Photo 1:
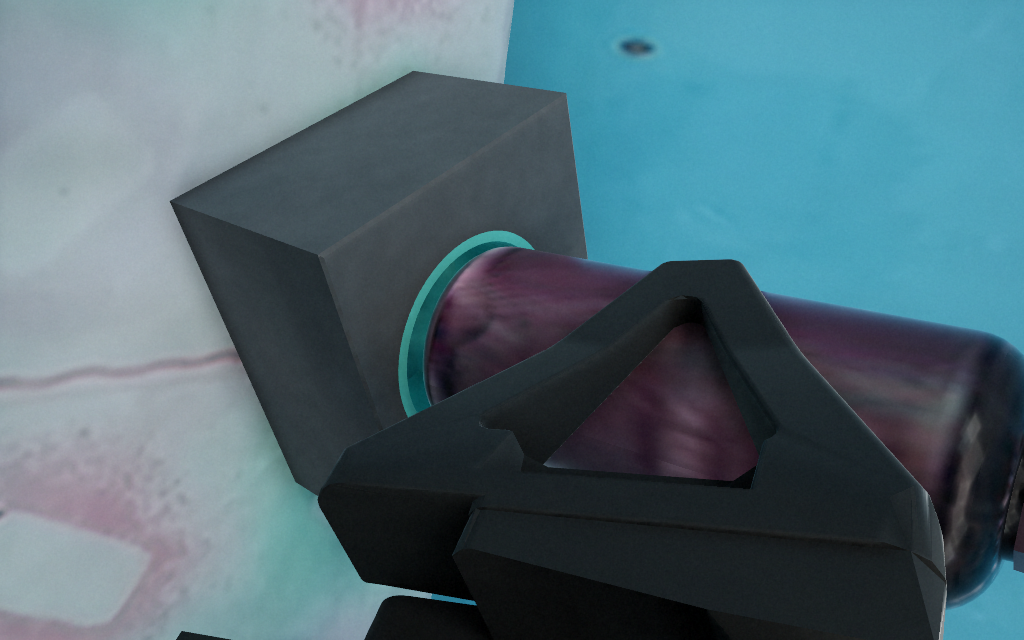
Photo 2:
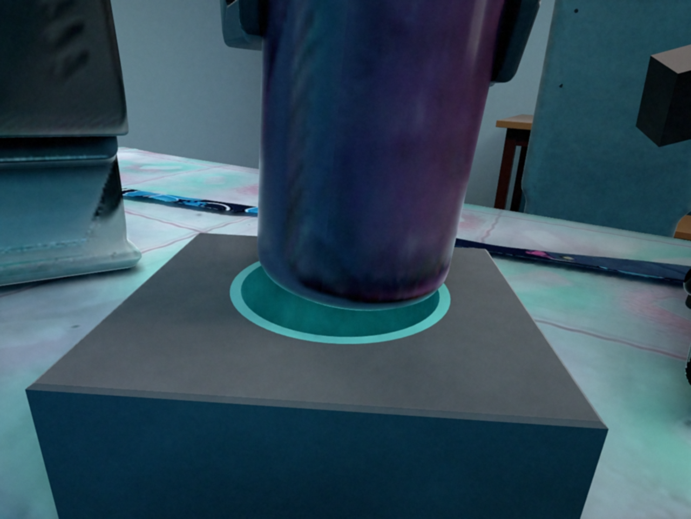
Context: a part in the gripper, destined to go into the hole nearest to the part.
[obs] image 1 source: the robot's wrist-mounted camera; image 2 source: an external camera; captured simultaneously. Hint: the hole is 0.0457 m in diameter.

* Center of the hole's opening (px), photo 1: [480, 339]
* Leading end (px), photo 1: [483, 341]
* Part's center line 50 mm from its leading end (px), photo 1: [686, 396]
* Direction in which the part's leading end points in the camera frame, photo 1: [-0.78, -0.19, 0.59]
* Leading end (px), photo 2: [351, 269]
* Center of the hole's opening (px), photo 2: [340, 285]
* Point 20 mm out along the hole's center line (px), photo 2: [344, 202]
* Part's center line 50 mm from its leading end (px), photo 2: [379, 34]
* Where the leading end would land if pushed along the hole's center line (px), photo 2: [350, 282]
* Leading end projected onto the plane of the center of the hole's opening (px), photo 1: [472, 337]
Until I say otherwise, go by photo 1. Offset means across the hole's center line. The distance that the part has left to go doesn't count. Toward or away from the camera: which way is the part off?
Toward the camera
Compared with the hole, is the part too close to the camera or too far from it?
Too close
